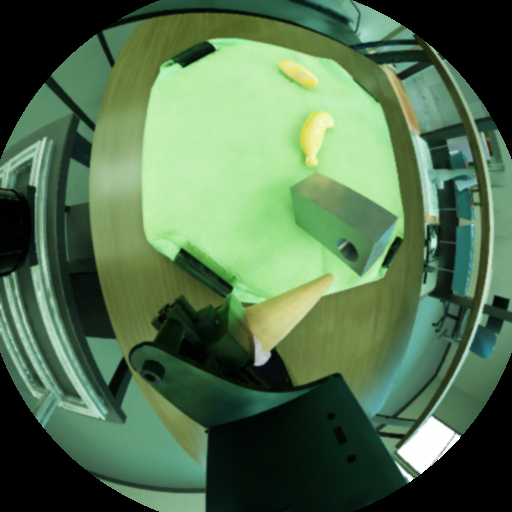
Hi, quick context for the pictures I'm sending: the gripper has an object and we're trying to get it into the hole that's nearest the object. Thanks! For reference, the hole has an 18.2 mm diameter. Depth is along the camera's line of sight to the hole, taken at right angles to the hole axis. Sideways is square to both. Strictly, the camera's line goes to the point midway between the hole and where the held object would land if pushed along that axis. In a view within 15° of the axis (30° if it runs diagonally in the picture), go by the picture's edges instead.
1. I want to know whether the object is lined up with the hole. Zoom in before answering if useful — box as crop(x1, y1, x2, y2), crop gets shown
crop(230, 200, 380, 350)
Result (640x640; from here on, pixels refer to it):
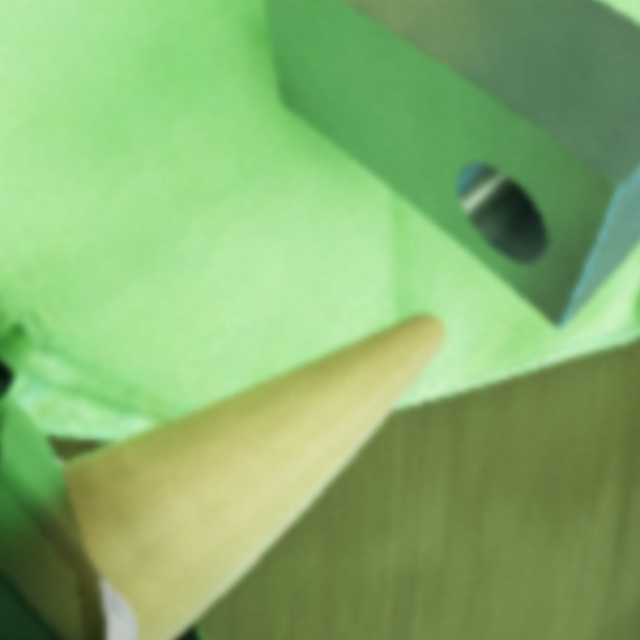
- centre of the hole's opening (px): (501, 214)
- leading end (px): (440, 322)
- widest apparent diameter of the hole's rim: 121 px
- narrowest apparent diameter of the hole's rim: 62 px
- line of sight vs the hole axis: 59°
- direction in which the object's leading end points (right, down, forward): [0.83, -0.55, 0.04]
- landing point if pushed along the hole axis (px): (525, 242)
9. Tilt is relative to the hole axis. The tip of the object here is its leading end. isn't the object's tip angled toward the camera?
yes
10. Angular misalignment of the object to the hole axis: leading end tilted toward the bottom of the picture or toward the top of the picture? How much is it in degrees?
down, 4°
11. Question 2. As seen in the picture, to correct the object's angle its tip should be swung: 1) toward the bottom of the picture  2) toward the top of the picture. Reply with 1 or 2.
2
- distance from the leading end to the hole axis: 5.5 mm
